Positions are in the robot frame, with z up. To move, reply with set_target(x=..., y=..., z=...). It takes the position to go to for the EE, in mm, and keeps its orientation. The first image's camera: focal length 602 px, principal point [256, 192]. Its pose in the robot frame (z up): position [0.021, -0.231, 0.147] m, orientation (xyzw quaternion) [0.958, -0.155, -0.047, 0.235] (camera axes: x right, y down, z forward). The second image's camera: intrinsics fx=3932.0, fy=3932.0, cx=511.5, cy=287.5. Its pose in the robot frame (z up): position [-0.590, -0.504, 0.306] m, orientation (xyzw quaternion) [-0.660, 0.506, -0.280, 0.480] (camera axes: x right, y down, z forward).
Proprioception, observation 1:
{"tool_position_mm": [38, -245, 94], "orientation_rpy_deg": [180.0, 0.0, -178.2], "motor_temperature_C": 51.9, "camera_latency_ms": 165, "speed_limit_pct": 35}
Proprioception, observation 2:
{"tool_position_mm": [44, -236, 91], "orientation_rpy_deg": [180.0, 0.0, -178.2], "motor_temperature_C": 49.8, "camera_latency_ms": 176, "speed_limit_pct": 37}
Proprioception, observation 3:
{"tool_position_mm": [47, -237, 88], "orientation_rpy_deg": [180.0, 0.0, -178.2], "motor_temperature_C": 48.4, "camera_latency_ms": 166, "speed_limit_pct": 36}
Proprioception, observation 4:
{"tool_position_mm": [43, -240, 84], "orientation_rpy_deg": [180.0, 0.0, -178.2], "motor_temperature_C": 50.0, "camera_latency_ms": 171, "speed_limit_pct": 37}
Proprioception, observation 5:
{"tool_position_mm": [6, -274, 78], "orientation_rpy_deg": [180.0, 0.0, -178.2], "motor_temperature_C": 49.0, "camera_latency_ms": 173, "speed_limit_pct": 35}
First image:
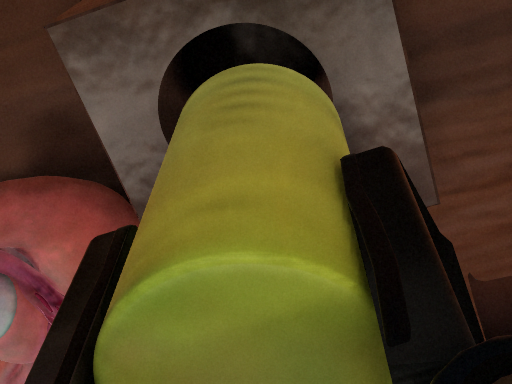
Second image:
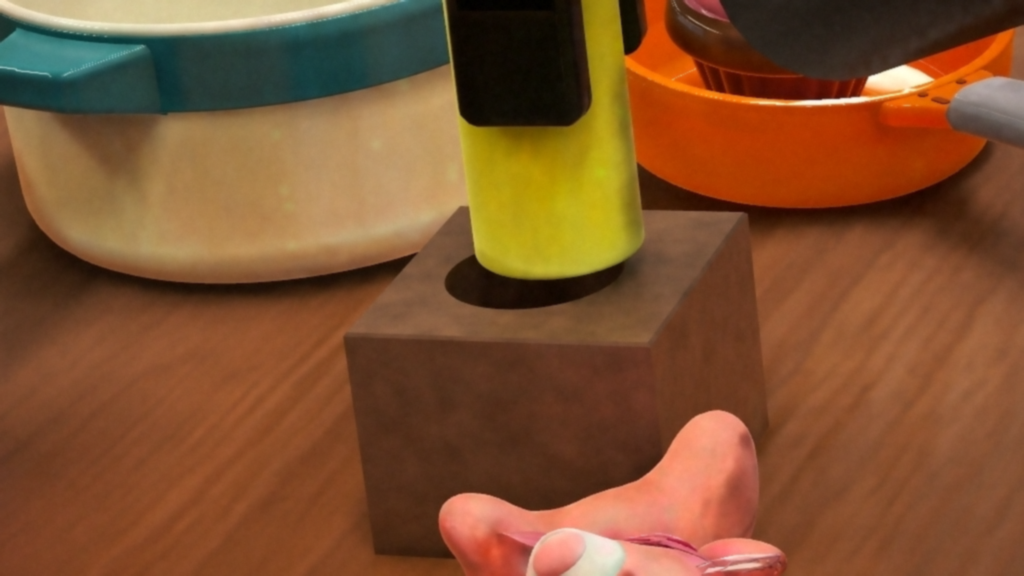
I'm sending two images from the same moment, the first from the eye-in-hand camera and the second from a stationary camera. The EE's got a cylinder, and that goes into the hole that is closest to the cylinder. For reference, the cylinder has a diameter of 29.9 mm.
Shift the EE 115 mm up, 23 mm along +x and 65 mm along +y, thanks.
set_target(x=29, y=-209, z=193)
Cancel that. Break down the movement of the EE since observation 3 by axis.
[-41, -37, -10]
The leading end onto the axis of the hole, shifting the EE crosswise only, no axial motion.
set_target(x=5, y=-269, z=78)
